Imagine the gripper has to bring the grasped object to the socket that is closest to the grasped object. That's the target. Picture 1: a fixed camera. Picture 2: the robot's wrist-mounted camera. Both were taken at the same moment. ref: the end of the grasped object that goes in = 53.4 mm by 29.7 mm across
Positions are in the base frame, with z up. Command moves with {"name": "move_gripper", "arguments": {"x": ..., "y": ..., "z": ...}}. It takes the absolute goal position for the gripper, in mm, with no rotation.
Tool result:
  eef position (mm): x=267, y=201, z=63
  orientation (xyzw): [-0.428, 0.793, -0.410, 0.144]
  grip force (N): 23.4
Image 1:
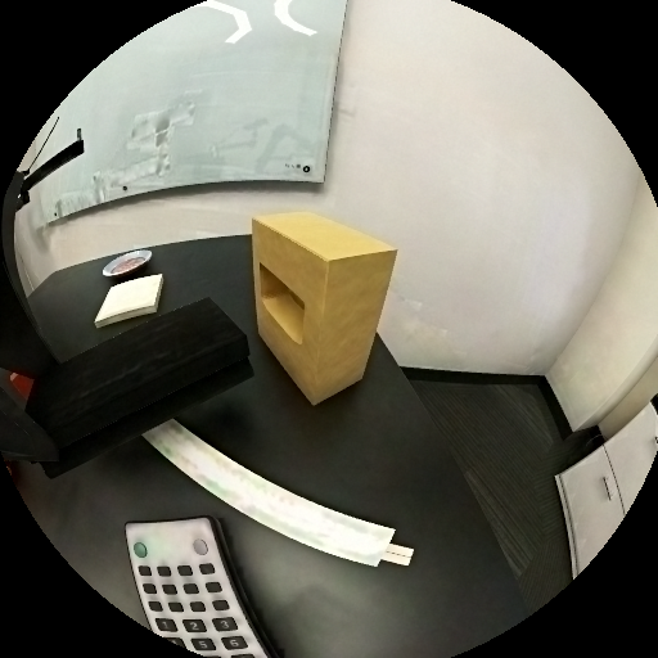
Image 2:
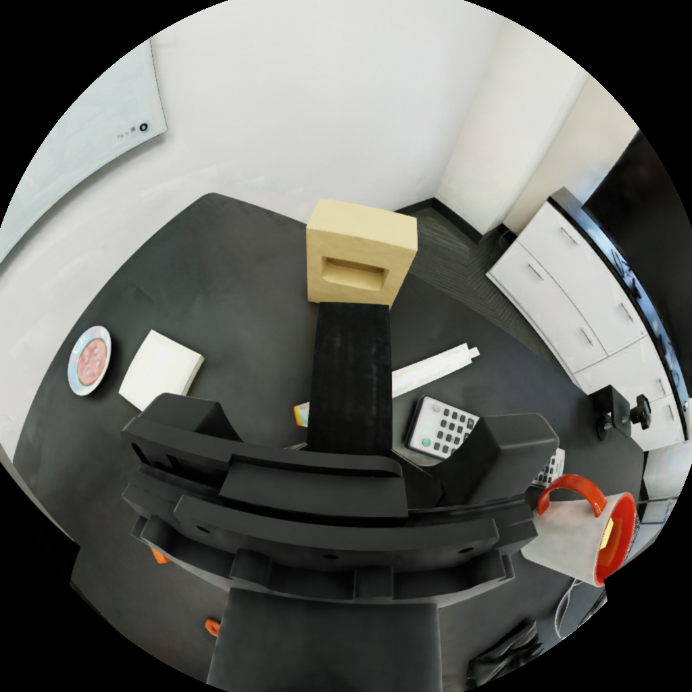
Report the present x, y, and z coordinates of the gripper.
x=267, y=201, z=63

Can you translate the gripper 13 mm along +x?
{"name": "move_gripper", "arguments": {"x": 280, "y": 201, "z": 63}}
